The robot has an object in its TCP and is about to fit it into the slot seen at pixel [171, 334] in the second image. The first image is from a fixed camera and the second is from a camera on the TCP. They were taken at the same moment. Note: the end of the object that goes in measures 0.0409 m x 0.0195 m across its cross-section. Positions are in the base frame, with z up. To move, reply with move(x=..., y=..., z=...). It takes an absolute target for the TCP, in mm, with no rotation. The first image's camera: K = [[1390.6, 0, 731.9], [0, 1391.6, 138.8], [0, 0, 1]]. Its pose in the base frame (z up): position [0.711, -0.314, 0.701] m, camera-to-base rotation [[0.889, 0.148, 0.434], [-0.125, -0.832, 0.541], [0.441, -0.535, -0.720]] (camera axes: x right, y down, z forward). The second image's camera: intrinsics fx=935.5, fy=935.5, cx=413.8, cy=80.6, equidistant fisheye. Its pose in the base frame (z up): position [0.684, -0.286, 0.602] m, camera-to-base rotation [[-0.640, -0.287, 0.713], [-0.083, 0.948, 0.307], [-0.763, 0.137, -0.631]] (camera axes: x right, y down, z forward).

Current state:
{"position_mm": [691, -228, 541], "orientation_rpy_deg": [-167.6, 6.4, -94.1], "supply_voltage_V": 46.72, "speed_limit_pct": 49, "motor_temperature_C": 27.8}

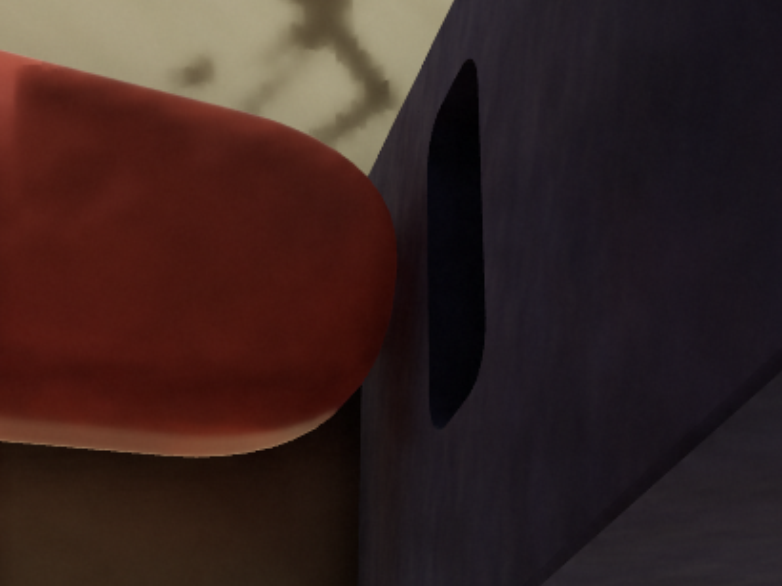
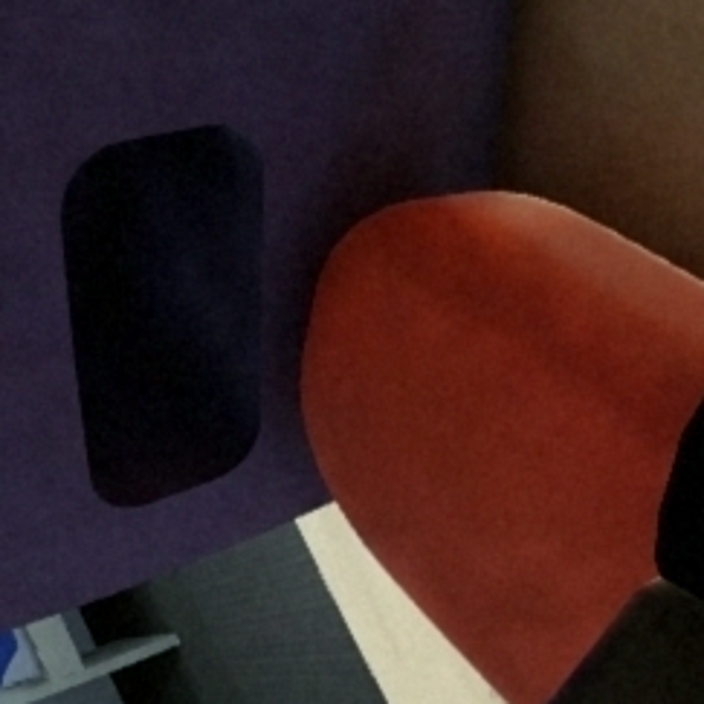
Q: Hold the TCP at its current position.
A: move(x=691, y=-228, z=541)

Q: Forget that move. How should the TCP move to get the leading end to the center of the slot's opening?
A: move(x=694, y=-230, z=563)
